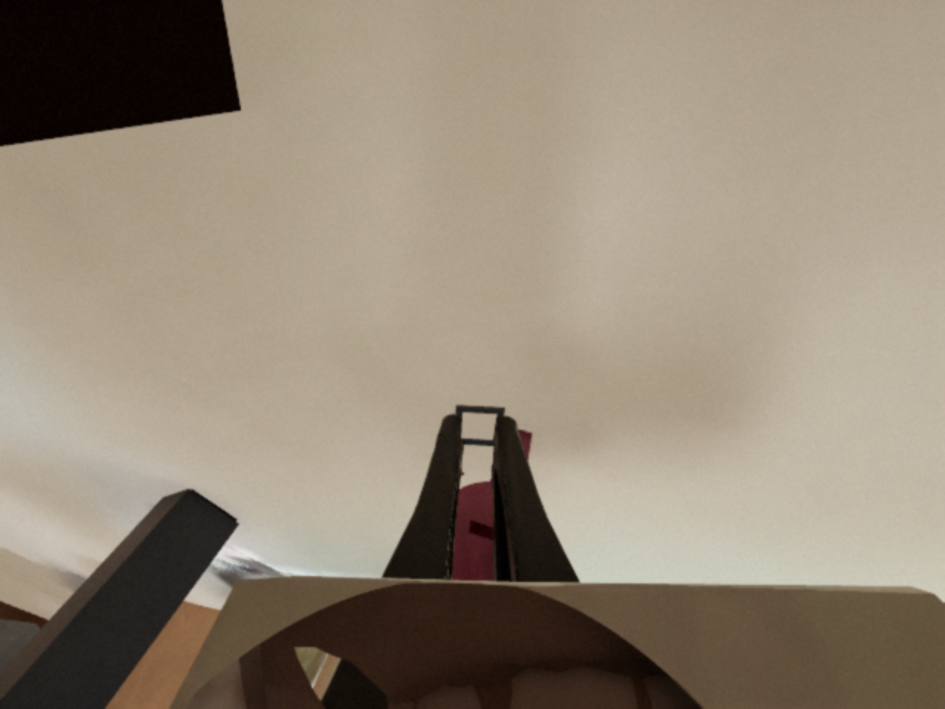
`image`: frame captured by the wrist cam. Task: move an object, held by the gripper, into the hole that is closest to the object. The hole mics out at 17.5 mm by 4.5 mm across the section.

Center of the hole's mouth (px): (492, 533)
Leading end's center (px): (476, 443)
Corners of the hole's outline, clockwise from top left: (470, 519), (517, 535), (514, 548), (466, 531)
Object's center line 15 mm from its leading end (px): (479, 415)
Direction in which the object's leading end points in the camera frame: [-0.05, 0.70, 0.71]
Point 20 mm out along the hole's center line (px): (497, 503)
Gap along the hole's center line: 35.0 mm
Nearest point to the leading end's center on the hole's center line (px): (502, 476)
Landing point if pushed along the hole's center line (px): (470, 502)
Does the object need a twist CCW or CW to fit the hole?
It needs a 17° twist CW.
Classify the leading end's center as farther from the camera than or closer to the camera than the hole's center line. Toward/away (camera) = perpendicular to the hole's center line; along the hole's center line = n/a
Farther
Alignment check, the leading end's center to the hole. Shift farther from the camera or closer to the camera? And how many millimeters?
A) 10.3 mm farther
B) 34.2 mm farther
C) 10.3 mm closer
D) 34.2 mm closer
C
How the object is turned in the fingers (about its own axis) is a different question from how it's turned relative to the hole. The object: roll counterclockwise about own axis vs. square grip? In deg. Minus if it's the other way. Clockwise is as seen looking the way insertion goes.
-1
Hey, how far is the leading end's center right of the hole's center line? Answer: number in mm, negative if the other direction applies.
-9.1
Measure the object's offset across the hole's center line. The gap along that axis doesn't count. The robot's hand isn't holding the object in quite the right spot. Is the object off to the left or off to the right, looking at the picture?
It's off to the left.
